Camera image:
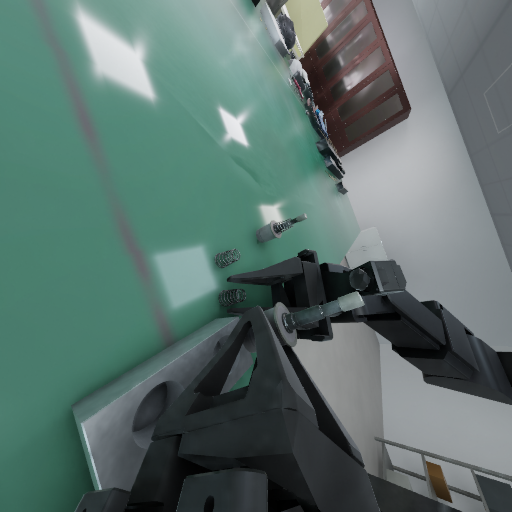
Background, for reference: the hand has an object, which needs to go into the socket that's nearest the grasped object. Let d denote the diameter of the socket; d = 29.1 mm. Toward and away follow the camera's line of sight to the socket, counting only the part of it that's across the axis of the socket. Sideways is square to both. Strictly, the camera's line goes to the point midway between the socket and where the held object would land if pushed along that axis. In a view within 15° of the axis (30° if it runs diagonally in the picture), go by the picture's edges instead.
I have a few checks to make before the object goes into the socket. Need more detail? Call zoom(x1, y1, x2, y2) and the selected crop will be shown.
zoom(150, 190, 390, 430)
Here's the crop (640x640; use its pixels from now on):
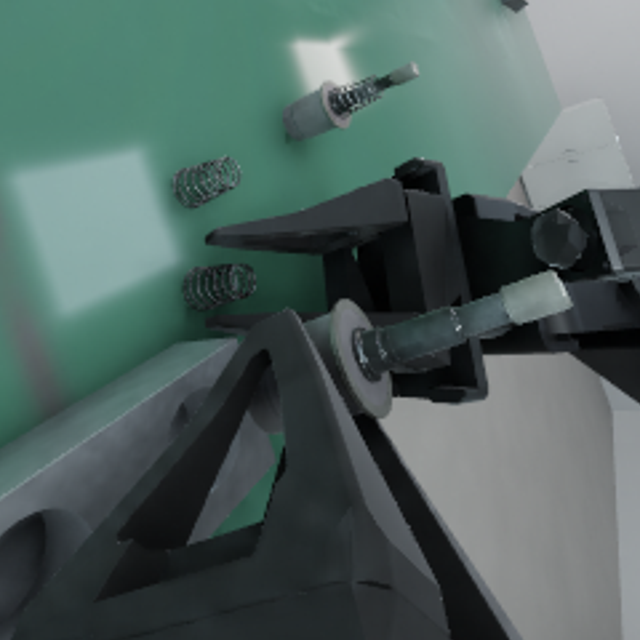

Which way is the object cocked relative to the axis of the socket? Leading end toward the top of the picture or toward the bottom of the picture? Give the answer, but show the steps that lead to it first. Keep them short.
Leading end at (266, 388)
50 mm back along its center line: (425, 334)
If it were straight, that would be at (427, 386)
The difference has a component of 55.5 px toward the top of the picture
At about 4.48 px/mm, that's 55.5 / 4.48 = 12.4 mm
Its back end leans asin(12.4 / 50) = 14° that way, so its leading end points toward the bottom of the picture
Final answer: down

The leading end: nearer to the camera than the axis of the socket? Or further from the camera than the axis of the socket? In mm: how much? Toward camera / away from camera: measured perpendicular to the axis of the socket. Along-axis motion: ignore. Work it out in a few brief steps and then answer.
Leading end at (266, 388), socket at (206, 438)
Gap along the axis ≈ 23.4 mm
Pushed straight in, it lands at (212, 388)
Its miss has a component of 1.6 px further from the camera
Scale that way ≈ 2.4 px/mm
Offset = 1.6 / 2.4 = 0.7 mm
Final answer: further, 0.7 mm

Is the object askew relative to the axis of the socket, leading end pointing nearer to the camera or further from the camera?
nearer

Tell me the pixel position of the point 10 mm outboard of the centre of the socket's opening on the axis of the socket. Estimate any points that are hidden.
(228, 440)

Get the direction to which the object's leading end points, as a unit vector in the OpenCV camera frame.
[-0.81, 0.44, 0.37]
